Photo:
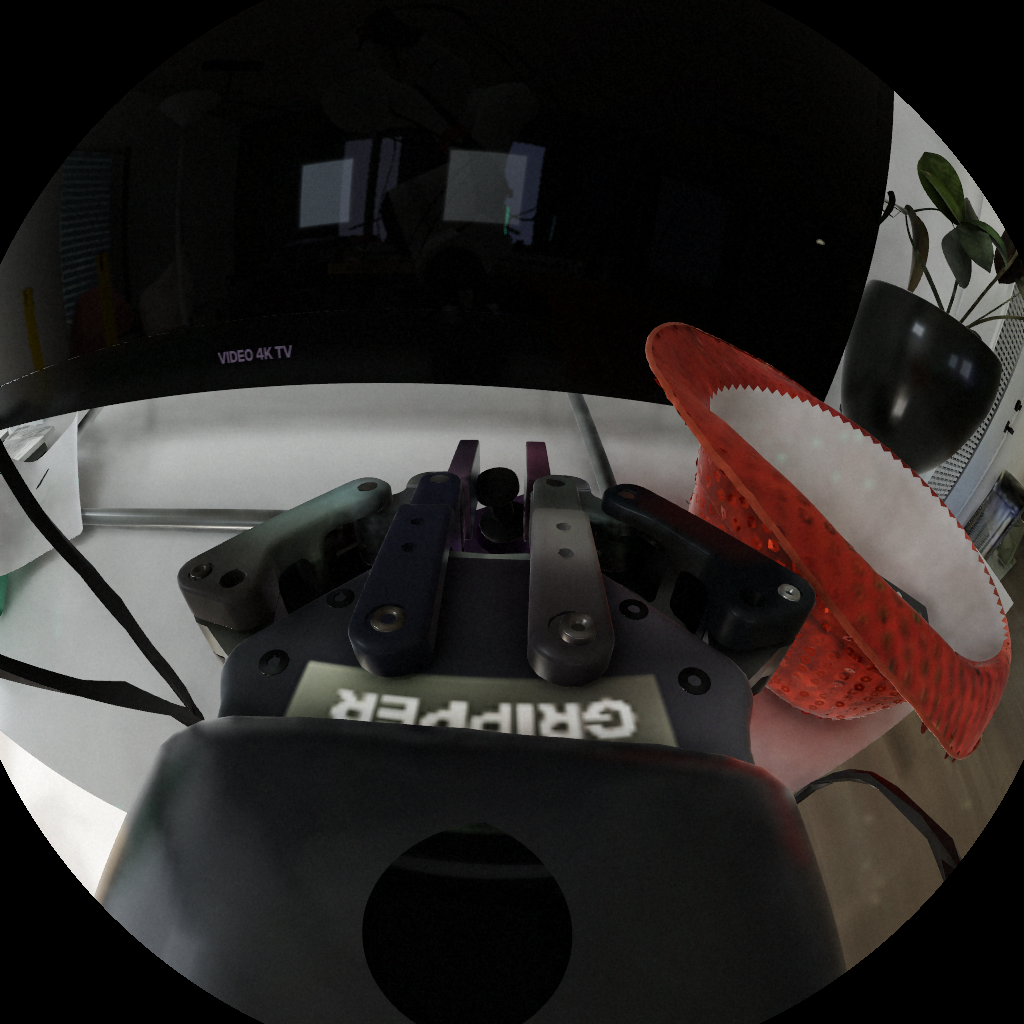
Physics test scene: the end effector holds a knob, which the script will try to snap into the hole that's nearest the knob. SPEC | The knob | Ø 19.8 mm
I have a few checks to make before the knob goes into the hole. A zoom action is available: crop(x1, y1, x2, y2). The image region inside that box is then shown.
crop(440, 460, 550, 570)
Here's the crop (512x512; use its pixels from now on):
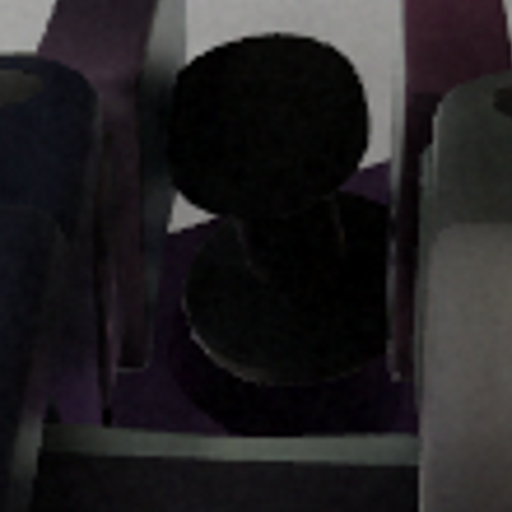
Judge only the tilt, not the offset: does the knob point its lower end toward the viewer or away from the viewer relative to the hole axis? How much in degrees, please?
away, 5.6°
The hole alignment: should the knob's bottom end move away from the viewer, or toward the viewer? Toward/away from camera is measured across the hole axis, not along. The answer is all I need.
toward
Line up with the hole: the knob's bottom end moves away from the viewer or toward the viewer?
toward
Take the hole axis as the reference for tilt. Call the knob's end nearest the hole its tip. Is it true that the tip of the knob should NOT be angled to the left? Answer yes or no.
no
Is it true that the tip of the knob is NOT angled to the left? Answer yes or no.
yes
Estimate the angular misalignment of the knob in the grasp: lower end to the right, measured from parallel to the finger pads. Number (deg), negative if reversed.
11.2
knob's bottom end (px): x=307, y=297
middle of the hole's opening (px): x=297, y=350
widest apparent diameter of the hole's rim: 261 px
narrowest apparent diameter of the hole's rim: 183 px
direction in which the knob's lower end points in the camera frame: [0.17, 0.69, 0.70]
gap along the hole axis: 4.5 mm
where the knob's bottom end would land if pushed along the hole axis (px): x=302, y=336
